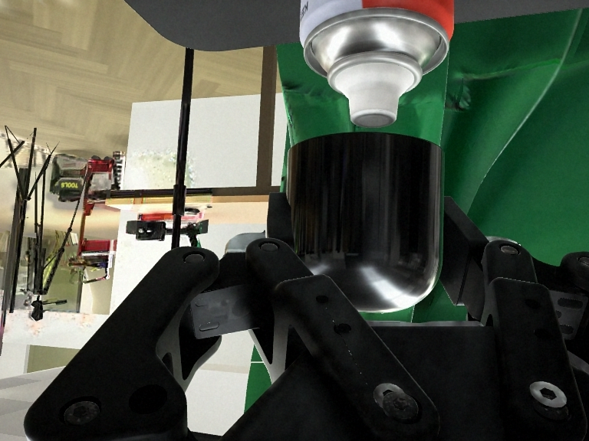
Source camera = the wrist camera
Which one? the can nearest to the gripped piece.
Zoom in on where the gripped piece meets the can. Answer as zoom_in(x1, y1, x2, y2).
zoom_in(290, 90, 540, 340)
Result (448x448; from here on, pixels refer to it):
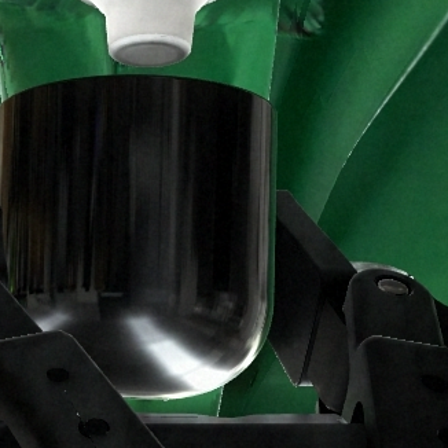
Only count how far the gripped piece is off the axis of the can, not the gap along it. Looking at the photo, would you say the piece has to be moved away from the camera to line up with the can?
No
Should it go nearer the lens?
Yes
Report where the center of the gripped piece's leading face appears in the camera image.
(133, 119)
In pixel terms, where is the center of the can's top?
(149, 55)
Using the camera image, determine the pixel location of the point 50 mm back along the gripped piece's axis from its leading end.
(126, 380)
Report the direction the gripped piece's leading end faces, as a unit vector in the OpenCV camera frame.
[0.05, -0.99, 0.15]
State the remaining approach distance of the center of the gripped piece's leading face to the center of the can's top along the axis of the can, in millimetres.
11.6 mm
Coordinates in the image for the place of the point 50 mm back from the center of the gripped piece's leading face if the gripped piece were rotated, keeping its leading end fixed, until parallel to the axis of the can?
(128, 380)
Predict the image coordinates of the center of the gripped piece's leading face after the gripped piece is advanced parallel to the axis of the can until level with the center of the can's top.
(134, 62)
